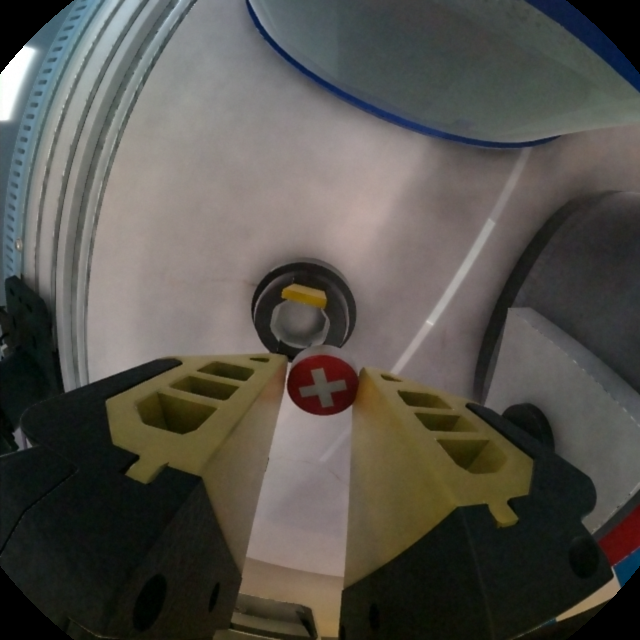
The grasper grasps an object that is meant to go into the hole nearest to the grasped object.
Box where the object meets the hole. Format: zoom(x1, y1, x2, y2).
zoom(230, 260, 430, 460)
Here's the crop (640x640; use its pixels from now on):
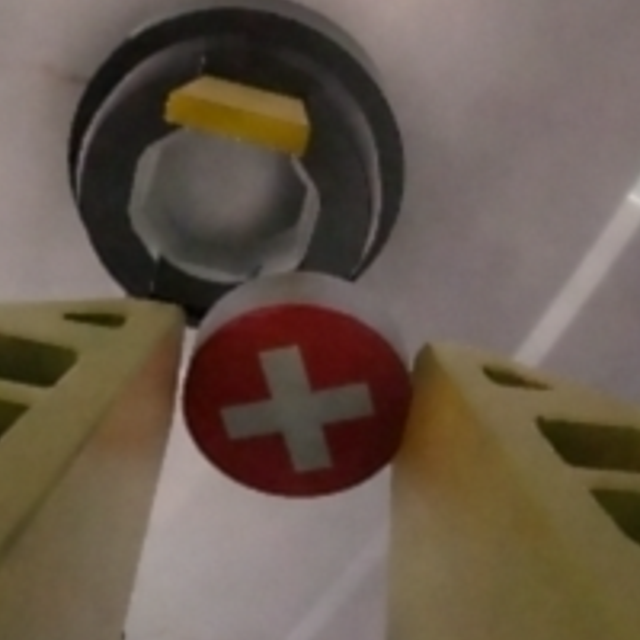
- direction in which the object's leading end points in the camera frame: [0.05, -0.35, 0.94]
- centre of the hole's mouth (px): (220, 221)
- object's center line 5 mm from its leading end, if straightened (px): (297, 396)
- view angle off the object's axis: 32°
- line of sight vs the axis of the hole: 26°
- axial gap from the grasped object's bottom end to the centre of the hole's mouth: 37.1 mm
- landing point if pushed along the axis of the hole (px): (312, 213)
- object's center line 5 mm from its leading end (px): (298, 394)
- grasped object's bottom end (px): (300, 367)
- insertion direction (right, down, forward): [0.06, -0.40, 0.92]
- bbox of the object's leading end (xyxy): [192, 270, 408, 453]

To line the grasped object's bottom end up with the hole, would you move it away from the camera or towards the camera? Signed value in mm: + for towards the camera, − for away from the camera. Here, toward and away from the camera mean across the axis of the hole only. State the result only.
-3.9

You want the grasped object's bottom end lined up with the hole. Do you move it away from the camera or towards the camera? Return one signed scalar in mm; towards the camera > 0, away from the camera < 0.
-3.9
